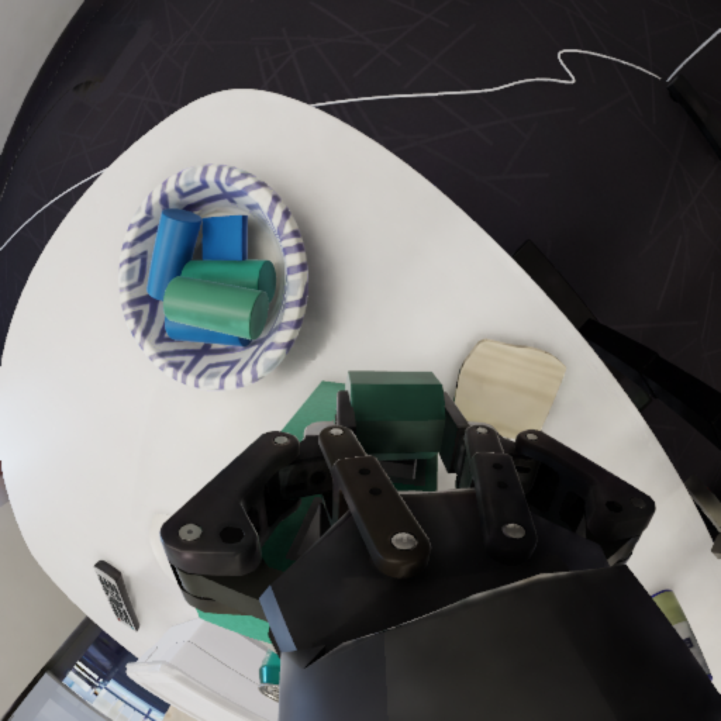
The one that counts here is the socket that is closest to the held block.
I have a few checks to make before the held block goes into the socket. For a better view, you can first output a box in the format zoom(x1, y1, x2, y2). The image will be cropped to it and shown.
zoom(280, 330, 510, 560)
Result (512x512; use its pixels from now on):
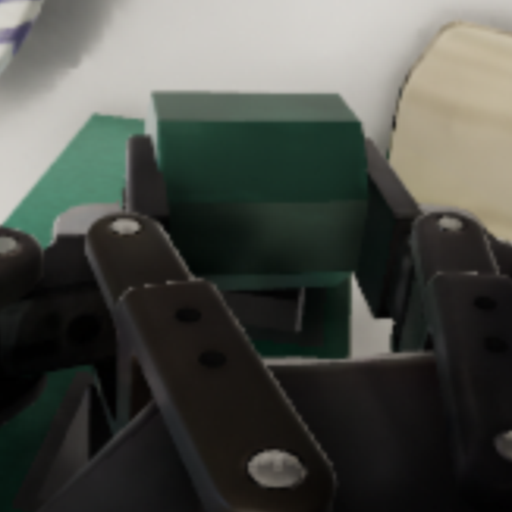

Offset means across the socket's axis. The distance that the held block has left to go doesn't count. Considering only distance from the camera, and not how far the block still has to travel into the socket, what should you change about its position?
Move it farther from the camera

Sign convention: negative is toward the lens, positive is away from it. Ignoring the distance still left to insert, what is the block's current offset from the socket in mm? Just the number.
-2.2

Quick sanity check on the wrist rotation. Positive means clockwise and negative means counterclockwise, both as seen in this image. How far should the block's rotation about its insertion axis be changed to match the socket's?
17°

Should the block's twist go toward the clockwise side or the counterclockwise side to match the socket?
clockwise

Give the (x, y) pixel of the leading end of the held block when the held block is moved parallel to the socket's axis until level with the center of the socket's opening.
(238, 274)

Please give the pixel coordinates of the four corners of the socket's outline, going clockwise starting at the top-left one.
(138, 211), (309, 235), (300, 332), (93, 299)

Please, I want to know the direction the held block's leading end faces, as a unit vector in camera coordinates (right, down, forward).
[-0.05, 0.95, 0.32]

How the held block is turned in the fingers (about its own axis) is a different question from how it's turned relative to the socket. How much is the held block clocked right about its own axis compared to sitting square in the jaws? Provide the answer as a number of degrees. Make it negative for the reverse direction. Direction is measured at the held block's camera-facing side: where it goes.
2

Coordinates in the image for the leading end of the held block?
(238, 269)

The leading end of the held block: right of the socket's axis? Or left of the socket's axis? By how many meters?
0.0061 m right

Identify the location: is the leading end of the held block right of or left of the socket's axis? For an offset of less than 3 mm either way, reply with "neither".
Right

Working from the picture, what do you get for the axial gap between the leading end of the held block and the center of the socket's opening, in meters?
0.0012

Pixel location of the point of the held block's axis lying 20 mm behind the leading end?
(247, 188)

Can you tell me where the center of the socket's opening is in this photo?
(210, 266)

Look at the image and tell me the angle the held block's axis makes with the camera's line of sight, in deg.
58
